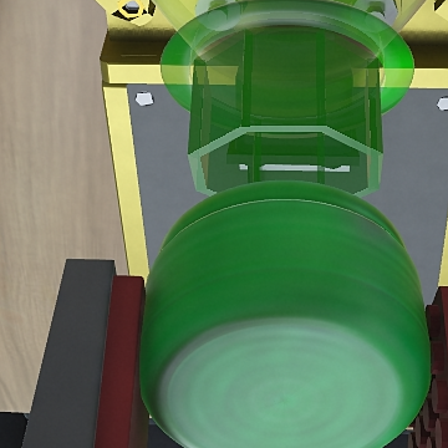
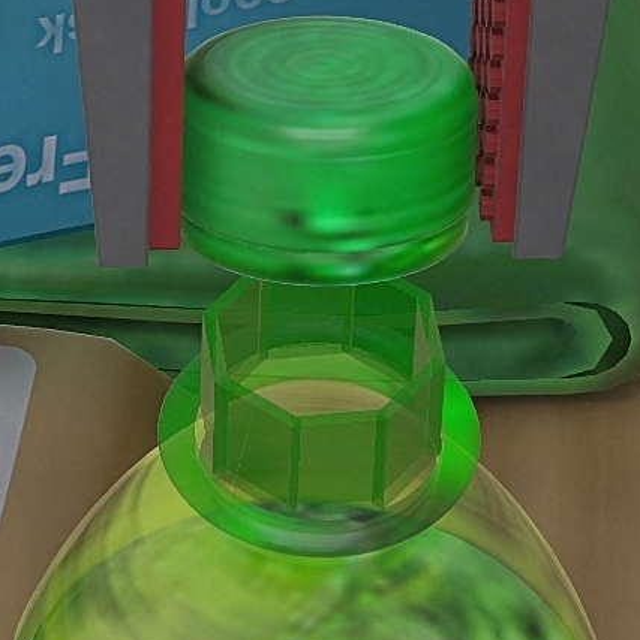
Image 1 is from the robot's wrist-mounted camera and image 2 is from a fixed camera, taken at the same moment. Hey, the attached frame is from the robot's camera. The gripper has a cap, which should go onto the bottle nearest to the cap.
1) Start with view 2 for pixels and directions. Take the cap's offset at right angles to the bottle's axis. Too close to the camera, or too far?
Too far.

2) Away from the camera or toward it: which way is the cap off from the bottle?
away

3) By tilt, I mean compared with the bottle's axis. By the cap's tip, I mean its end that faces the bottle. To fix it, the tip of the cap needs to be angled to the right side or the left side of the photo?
It needs to be angled to the left side.

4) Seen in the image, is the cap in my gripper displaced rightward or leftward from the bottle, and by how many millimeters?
Leftward, 1 mm

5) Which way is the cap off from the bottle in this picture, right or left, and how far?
Left, 1 mm

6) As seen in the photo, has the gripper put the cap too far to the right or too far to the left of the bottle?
It has put it too far to the left.

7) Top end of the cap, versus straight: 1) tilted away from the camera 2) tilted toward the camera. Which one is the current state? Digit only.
1
